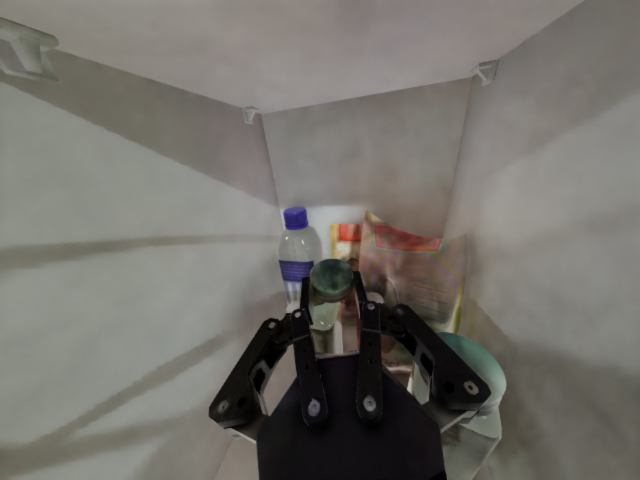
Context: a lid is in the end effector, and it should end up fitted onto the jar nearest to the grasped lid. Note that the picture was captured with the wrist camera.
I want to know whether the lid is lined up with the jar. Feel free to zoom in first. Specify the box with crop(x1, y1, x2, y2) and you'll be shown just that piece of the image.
crop(270, 260, 380, 370)
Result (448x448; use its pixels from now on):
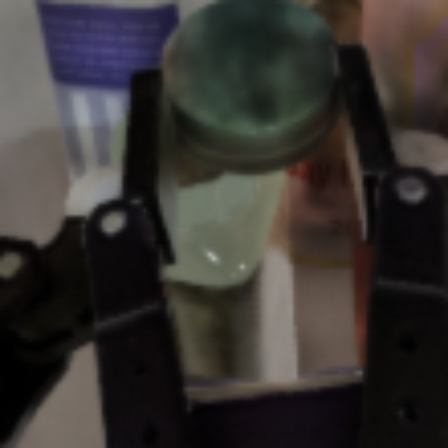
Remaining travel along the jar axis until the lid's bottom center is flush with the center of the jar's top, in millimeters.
10 mm
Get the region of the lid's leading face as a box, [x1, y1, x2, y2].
[165, 34, 340, 175]
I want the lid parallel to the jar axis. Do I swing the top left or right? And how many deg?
1° right
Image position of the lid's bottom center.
(252, 98)
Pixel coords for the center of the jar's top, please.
(182, 136)
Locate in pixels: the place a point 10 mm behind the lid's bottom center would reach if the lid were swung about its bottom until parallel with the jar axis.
(249, 66)
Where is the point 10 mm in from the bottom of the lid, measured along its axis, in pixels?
(249, 71)
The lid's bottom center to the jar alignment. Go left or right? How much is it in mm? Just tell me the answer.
19 mm left
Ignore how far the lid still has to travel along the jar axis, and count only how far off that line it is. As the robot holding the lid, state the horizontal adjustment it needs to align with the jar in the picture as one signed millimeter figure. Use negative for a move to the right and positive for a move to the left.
+19 mm
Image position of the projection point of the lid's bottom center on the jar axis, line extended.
(177, 105)
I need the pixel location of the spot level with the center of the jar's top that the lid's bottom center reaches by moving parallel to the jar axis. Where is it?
(255, 129)
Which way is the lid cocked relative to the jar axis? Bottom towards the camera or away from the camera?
Away
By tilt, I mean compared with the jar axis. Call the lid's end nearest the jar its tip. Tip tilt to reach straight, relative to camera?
12° toward the camera.
